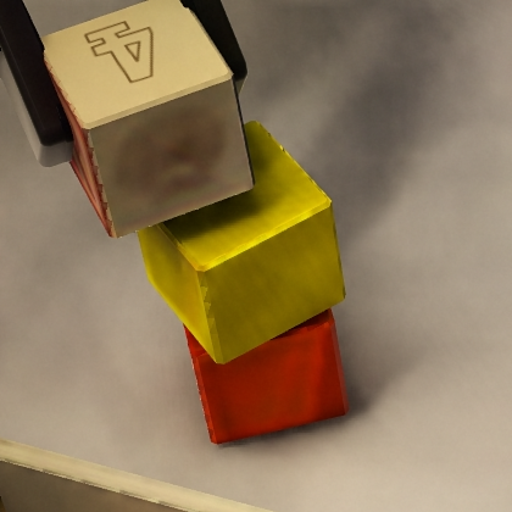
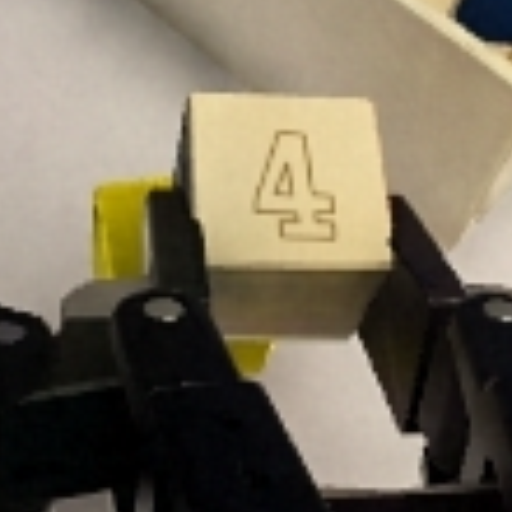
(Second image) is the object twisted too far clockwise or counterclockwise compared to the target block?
clockwise
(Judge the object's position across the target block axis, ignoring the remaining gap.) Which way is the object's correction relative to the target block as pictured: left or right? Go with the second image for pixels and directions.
Left
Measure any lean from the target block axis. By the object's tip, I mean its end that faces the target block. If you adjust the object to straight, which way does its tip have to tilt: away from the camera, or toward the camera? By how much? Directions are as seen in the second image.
Toward the camera, 2 degrees
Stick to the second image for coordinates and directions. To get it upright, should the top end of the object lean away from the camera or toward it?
away
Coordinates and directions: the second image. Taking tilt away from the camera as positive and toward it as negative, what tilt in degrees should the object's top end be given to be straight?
+2°
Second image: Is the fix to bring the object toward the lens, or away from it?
Away from the lens, 2.9 mm.
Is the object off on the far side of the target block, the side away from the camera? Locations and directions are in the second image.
No
